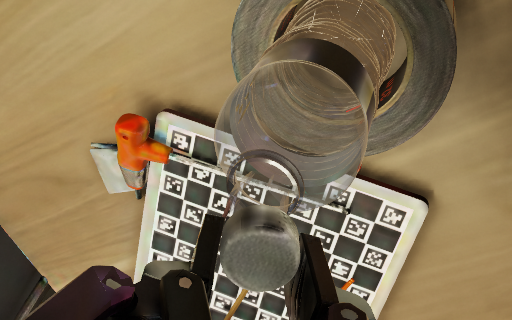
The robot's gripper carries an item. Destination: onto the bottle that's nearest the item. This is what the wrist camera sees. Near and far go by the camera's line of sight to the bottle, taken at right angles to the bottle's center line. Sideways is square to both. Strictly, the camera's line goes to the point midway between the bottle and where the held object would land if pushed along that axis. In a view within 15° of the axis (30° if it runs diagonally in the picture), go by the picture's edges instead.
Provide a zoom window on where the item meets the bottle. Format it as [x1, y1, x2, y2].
[200, 160, 360, 320]
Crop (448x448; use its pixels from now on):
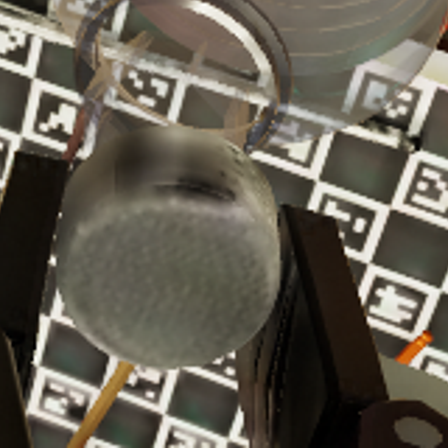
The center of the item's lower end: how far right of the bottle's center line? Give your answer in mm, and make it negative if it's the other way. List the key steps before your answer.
Leading end at (168,220), bottle at (159,133)
Gap along the axis ≈ 17.9 mm
Pushed straight on, it lands at (205,138)
Its miss has a component of 44.4 px right
Scale that way ≈ 7.86 px/mm
Offset = 44.4 / 7.86 = 5.6 mm
Answer: 5.6
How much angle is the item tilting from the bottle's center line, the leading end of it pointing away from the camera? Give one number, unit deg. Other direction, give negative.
7
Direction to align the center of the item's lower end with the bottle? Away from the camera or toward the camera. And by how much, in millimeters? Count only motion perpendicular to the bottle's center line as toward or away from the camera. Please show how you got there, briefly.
Leading end at (168,220), bottle at (159,133)
Gap along the axis ≈ 17.9 mm
Pushed straight on, it lands at (205,138)
Its miss has a component of 15.4 px toward the camera
Scale that way ≈ 6.31 px/mm
Offset = 15.4 / 6.31 = 2.4 mm
Answer: 2.4 mm away
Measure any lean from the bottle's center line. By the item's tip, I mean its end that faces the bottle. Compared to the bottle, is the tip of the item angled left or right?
Left.
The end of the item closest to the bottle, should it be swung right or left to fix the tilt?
It should be swung right.
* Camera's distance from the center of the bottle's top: 21.5 cm
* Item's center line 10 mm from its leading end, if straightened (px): (144,272)
